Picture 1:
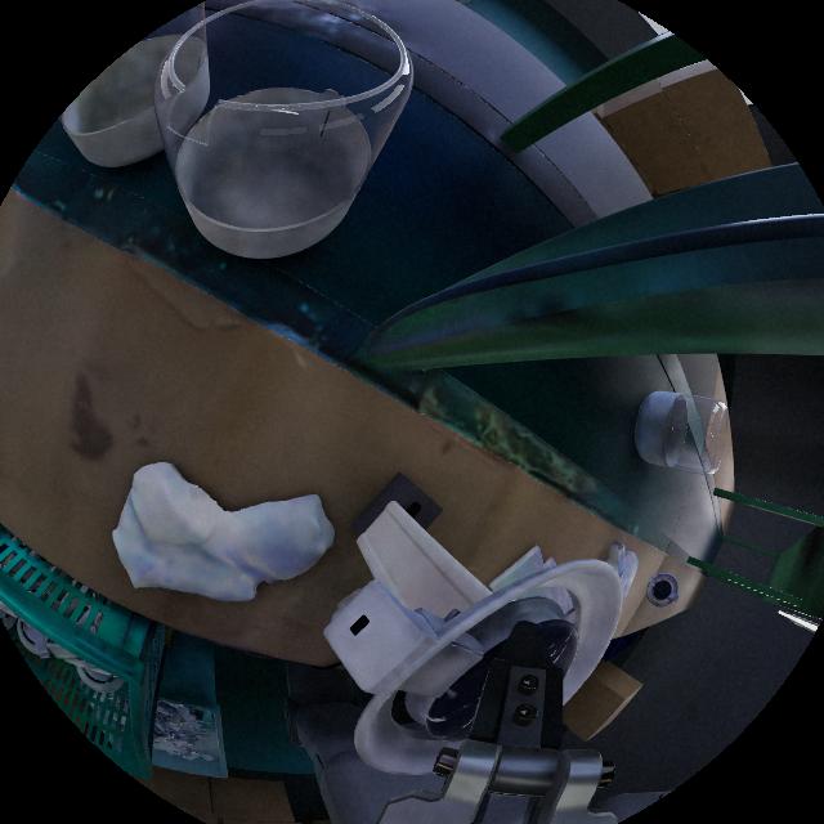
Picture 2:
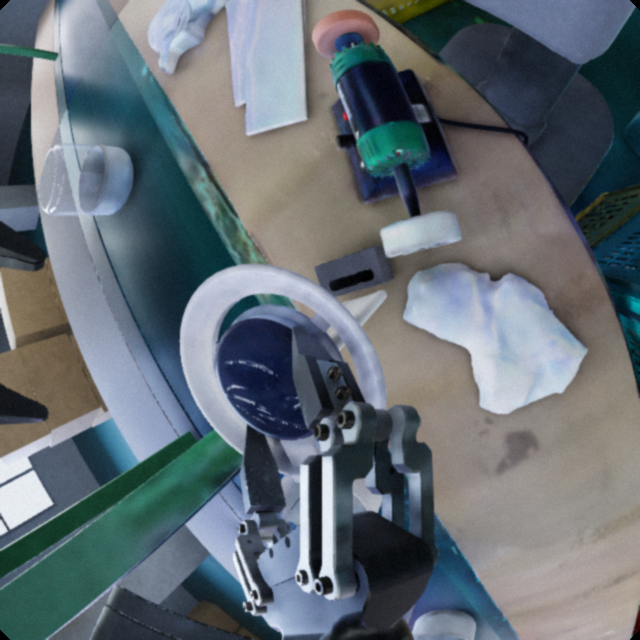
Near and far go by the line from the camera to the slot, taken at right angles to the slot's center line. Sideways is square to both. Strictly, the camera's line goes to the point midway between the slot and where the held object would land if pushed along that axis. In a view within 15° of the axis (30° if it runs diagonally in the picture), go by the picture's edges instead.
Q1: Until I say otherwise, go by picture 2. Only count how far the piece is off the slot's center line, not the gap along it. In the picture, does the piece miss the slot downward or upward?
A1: It misses downward in the picture.
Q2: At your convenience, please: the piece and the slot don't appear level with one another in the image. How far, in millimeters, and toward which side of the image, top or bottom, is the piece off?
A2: Toward the bottom, 26.2 mm
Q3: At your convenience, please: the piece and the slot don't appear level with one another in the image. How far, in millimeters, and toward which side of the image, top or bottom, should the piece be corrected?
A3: Toward the top, 26.2 mm
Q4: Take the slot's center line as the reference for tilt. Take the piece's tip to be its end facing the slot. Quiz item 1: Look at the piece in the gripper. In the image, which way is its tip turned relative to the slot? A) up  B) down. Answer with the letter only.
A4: A
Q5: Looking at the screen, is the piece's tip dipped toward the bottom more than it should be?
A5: No
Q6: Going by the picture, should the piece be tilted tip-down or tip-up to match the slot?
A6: tip-down
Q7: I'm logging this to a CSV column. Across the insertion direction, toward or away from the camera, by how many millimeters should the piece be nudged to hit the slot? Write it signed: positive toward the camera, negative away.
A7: -8.3
